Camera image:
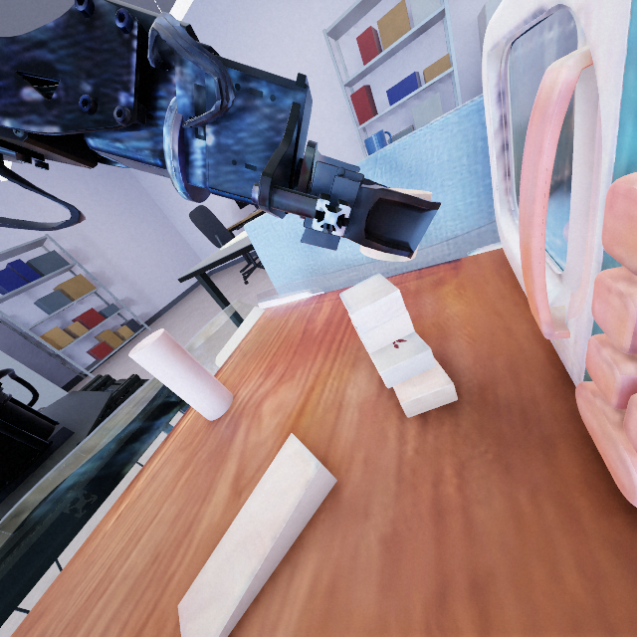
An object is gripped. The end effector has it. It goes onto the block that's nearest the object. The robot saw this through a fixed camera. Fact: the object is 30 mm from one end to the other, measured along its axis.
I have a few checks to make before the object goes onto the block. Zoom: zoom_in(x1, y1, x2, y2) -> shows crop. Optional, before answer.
zoom_in(300, 150, 530, 380)
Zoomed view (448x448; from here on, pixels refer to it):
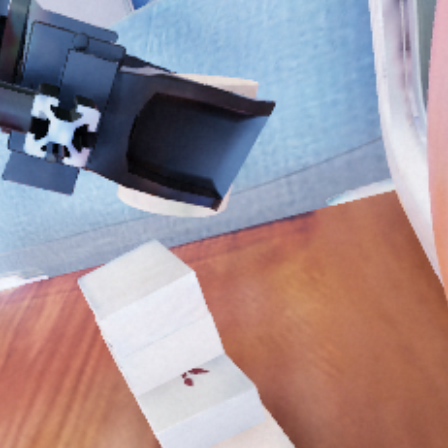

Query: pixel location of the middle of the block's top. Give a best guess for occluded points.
x=129, y=275

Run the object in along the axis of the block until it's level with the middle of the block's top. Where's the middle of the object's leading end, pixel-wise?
x=189, y=251

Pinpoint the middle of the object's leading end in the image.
x=170, y=199

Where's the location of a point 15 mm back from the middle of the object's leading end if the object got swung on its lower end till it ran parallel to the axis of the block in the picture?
x=152, y=148

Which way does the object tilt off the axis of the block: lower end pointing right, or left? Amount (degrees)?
29 degrees left

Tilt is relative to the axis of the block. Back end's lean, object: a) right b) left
a

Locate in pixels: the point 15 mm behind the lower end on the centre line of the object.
x=181, y=142

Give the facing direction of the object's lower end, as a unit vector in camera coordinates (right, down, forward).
[-0.04, 0.84, 0.54]

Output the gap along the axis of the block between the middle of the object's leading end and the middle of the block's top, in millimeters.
17.6

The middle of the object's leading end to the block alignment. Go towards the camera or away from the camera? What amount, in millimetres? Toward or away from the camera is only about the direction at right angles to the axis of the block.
0.3 mm away

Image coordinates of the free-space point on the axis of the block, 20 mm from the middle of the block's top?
x=104, y=219
